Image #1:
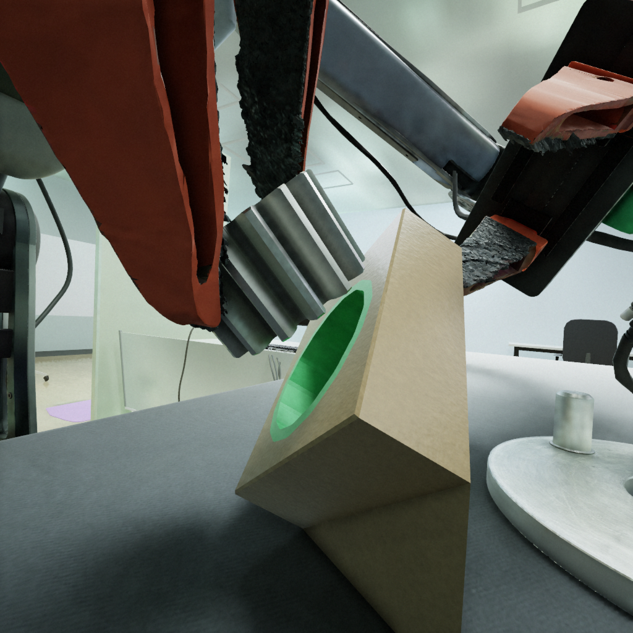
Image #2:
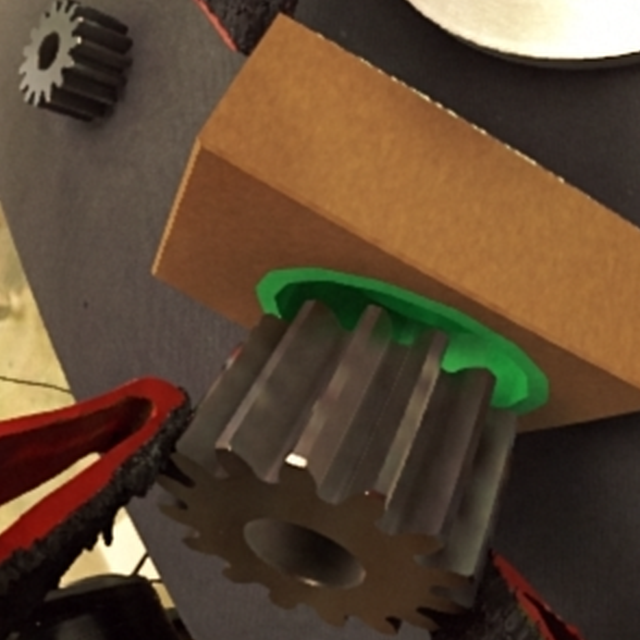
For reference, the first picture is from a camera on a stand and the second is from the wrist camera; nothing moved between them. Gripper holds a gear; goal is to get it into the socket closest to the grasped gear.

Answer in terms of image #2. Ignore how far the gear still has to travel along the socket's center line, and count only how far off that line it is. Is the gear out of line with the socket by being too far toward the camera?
Yes
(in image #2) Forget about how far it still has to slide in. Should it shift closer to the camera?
No
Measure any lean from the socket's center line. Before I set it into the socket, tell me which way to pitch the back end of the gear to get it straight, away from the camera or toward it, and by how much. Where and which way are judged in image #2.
Away from the camera by 23.6°
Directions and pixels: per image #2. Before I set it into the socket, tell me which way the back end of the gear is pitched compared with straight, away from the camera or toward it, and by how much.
Toward the camera by 23.6°
